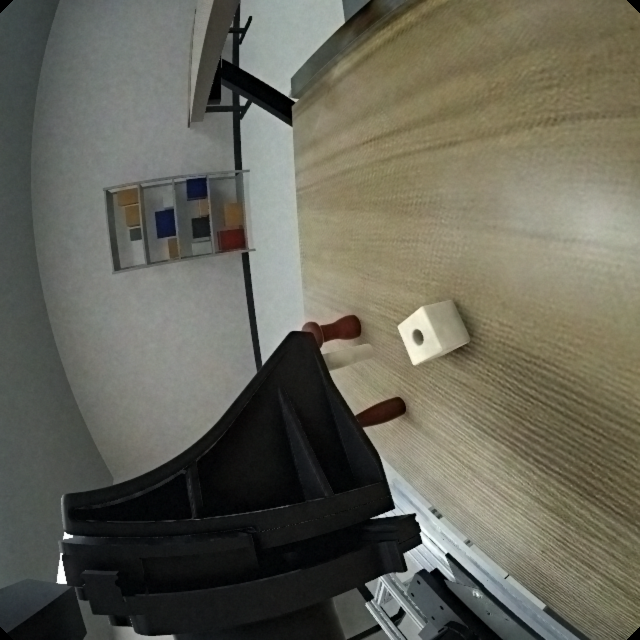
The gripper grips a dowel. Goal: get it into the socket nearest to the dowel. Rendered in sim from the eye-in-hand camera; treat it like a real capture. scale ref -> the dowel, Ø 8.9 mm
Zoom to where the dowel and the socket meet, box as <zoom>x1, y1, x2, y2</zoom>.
<zoom>300, 260, 440, 400</zoom>
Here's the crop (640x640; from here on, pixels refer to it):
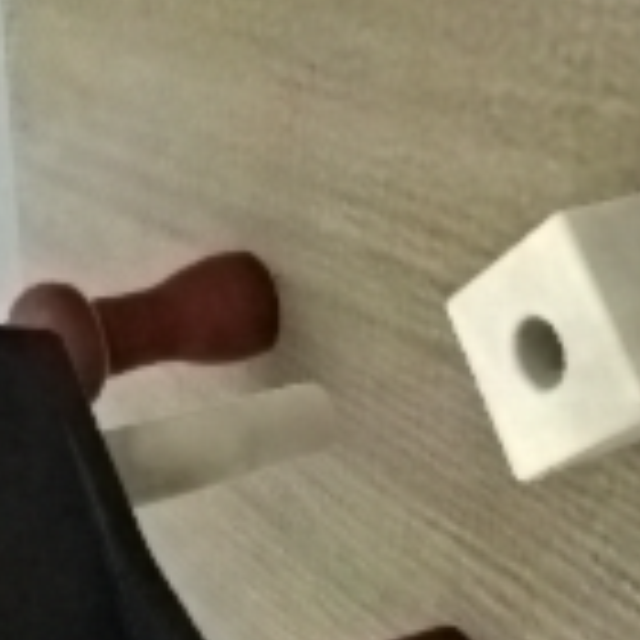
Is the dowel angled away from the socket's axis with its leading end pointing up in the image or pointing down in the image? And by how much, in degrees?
0°
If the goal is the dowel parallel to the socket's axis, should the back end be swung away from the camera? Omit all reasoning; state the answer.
yes
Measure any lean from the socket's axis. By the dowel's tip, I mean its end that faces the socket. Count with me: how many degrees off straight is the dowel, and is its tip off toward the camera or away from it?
14 degrees, away from the camera.
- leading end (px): (312, 418)
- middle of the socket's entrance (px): (536, 354)
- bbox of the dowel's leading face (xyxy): [286, 382, 339, 454]
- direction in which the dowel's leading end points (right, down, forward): [0.79, -0.12, 0.60]
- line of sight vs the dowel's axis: 45°
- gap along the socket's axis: 36 mm
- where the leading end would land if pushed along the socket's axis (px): (535, 354)
